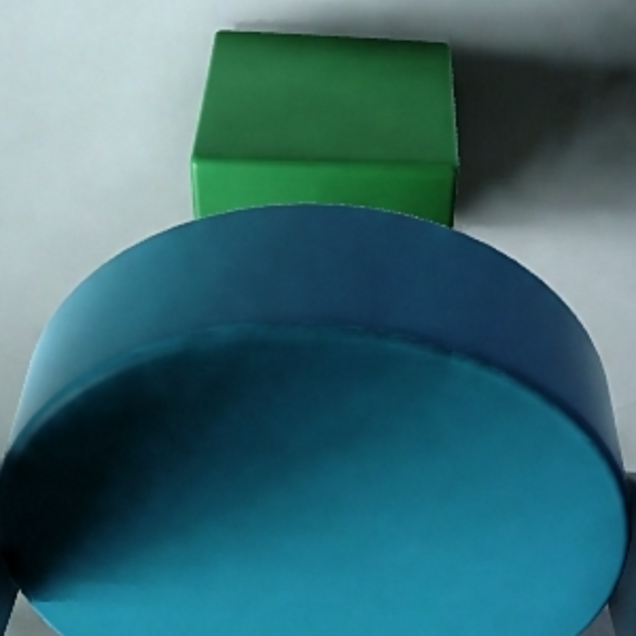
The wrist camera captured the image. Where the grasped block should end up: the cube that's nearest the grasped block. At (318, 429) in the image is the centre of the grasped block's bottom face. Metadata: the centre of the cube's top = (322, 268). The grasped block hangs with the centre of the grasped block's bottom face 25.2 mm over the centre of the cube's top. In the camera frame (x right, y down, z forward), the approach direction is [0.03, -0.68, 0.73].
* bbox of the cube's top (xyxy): [185, 157, 463, 365]
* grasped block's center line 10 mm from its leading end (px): (314, 517)
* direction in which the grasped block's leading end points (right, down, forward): [0.02, -0.69, 0.72]
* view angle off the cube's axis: 40°
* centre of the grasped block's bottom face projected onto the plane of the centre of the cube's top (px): (327, 252)

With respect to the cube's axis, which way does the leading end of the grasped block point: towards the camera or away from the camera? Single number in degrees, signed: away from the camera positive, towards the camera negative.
0

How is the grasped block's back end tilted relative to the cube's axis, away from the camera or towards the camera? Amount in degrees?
0°

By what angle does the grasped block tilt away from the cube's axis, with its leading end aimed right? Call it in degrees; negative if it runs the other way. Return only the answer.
-1

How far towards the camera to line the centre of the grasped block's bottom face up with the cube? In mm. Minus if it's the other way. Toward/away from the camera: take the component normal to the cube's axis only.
-2.3

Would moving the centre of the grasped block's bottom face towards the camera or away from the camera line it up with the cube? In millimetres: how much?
away, 2.3 mm
